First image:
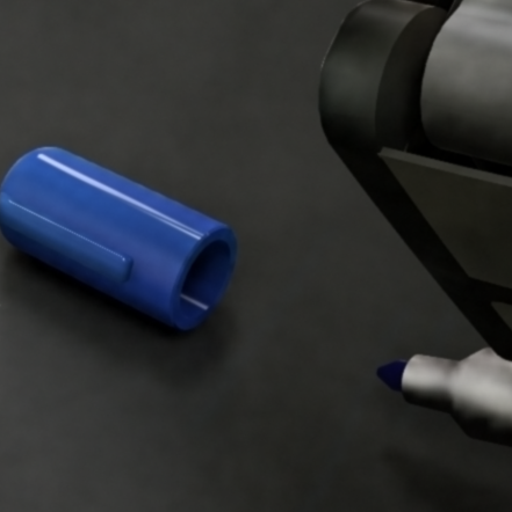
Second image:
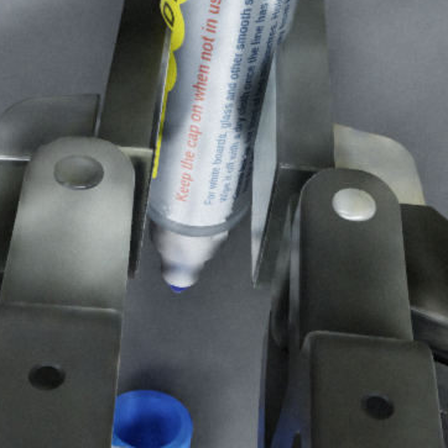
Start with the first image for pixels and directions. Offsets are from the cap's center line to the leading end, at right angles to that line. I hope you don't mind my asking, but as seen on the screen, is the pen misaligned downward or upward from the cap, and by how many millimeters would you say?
Downward, 1.1 mm
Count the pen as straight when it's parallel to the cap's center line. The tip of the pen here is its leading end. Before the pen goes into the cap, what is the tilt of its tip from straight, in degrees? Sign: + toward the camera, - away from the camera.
-13°
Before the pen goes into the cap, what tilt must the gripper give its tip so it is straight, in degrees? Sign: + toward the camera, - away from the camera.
+13°
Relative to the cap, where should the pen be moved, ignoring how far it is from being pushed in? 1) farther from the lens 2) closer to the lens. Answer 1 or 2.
1
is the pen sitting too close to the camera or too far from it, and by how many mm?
too close to the camera, 1.2 mm
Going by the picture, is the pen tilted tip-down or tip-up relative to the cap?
tip-down
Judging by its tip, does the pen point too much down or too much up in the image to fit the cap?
down
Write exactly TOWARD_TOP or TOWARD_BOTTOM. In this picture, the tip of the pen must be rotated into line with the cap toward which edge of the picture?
TOWARD_TOP
